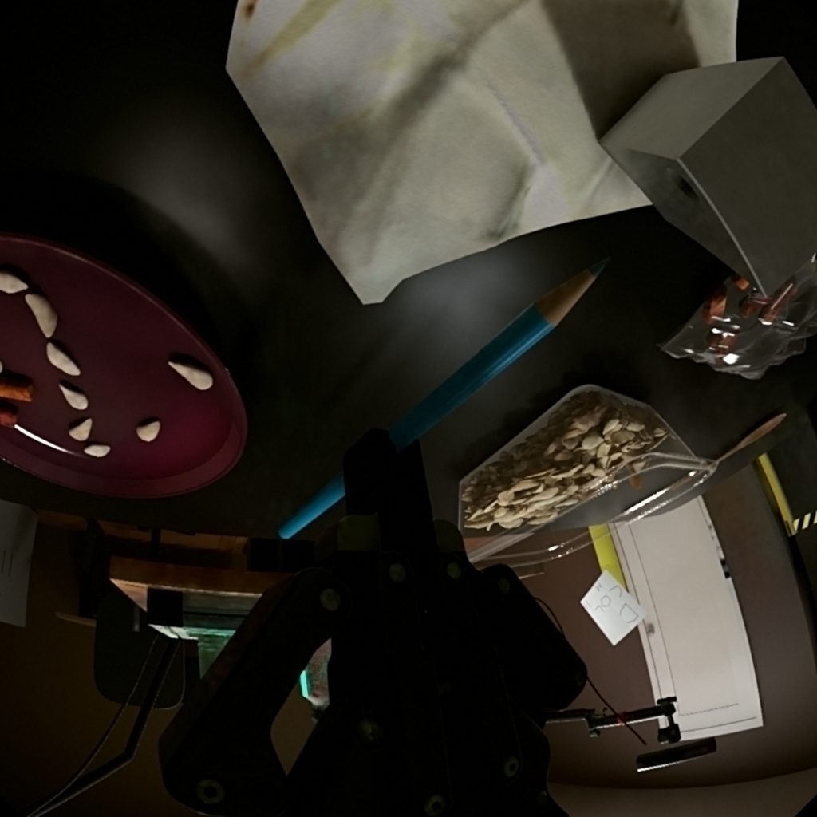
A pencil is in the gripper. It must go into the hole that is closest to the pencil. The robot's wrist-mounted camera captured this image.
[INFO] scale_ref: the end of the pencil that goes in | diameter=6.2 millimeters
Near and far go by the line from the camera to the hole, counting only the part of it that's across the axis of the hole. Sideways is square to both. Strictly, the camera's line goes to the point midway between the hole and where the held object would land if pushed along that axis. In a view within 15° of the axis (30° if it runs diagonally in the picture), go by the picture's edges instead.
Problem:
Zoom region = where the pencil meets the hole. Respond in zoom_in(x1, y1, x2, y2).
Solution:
zoom_in(510, 110, 790, 390)
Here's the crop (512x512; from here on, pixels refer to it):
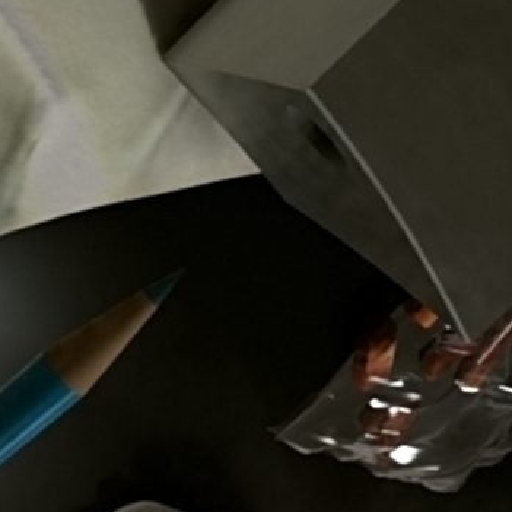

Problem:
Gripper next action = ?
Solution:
Shift the pencil 1.6 mm away from the camera. Then slide it straight in.
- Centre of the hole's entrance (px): (317, 139)
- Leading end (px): (187, 266)
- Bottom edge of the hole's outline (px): (347, 172)
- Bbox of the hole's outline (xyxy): [287, 105, 348, 172]
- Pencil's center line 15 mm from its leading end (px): (94, 346)
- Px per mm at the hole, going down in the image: 9.1
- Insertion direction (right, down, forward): [0.56, -0.54, -0.63]
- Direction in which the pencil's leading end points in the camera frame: [0.58, -0.52, -0.62]
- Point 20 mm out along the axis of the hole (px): (201, 248)
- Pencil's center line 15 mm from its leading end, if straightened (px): (97, 348)
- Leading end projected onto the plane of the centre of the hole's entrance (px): (322, 139)
